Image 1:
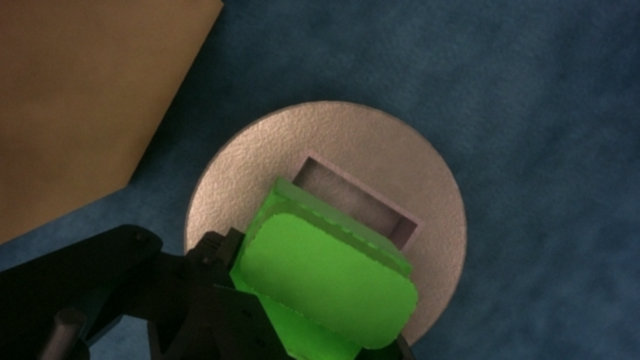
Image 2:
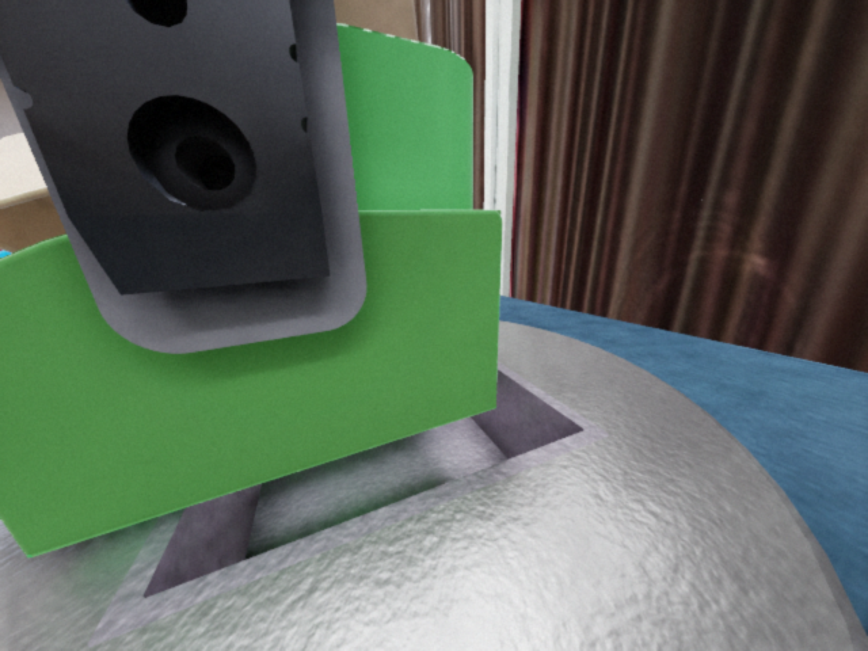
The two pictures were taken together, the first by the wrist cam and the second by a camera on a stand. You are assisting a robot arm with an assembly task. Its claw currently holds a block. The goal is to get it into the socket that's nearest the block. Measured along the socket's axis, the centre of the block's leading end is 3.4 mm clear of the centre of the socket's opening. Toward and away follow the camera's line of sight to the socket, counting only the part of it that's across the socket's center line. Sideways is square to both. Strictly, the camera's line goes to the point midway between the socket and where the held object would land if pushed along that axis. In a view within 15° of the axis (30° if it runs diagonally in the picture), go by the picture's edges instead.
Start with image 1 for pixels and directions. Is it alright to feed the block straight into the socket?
No. Move the block 14.5 mm to the right and 5.2 mm nearer to the camera. Then push it straight in.
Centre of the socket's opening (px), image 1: (329, 245)
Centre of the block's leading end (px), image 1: (301, 263)
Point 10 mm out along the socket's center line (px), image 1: (331, 252)
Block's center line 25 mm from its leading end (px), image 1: (303, 285)
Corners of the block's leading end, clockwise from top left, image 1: (277, 175), (390, 240), (323, 345), (211, 288)
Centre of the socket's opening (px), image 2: (379, 389)
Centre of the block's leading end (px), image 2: (317, 376)
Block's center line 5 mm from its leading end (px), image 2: (314, 358)
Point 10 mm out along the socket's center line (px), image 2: (374, 352)
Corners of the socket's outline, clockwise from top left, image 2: (254, 365), (444, 332), (585, 429), (140, 599)
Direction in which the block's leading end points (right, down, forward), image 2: [0.04, 0.95, 0.31]
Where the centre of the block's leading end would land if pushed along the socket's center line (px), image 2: (319, 388)
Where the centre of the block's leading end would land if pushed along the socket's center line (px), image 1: (301, 261)
